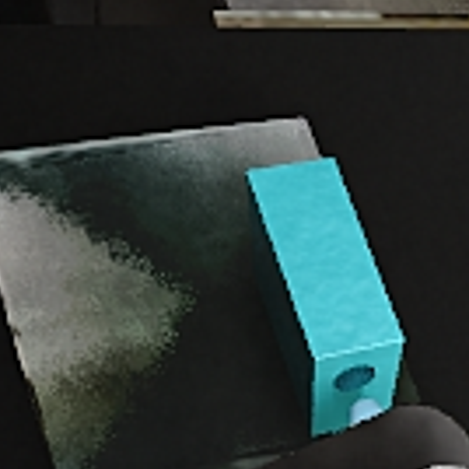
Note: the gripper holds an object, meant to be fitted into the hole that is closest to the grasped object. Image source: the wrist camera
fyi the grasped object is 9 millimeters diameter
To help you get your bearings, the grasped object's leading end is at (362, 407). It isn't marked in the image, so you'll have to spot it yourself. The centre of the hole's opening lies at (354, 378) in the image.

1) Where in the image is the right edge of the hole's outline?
(375, 370)
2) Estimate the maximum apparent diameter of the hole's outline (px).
45
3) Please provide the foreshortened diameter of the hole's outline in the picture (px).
22
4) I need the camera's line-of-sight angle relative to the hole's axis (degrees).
62
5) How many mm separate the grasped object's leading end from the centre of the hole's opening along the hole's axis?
9 mm
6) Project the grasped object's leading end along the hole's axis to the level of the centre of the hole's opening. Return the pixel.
(350, 372)
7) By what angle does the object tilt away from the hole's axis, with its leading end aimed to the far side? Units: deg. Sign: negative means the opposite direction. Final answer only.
-2
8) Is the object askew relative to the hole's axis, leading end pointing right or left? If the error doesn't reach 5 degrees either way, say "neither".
neither
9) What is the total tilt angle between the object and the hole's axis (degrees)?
2
